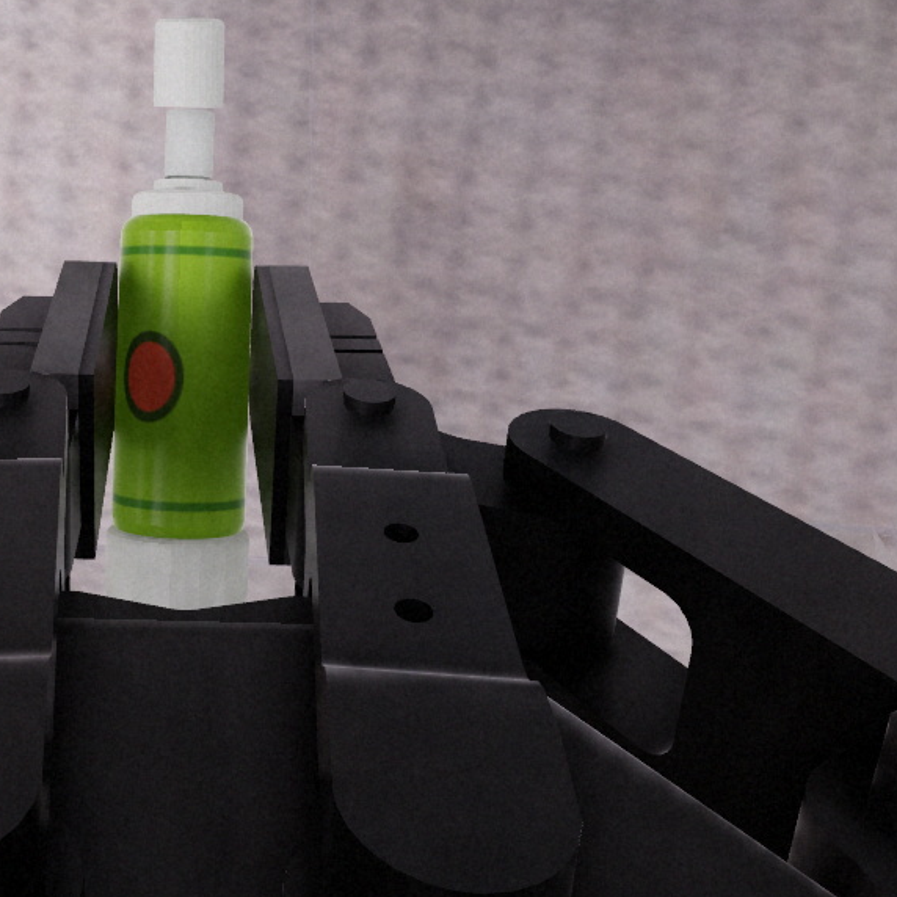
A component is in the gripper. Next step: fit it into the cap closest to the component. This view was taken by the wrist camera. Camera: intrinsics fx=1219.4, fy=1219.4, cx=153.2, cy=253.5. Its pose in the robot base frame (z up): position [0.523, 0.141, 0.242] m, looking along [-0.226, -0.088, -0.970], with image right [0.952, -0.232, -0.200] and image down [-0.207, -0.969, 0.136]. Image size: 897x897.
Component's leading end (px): [190, 112]
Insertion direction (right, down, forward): [0.01, -0.99, -0.14]
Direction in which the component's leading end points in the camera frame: [0.03, -1.00, 0.06]
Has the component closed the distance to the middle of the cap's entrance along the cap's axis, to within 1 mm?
Yes
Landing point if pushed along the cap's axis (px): [190, 106]
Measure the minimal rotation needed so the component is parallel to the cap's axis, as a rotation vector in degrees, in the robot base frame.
[11, -3, -1]
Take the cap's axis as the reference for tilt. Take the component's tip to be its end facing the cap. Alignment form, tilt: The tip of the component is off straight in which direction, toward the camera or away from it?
The tip is off straight by 11° away from the camera.
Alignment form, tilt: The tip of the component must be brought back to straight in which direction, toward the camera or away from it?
The tip must be brought back 11° toward the camera.
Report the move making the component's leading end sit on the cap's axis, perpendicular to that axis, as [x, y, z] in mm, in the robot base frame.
[0.0, 0.0, 1.8]
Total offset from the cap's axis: 2 mm
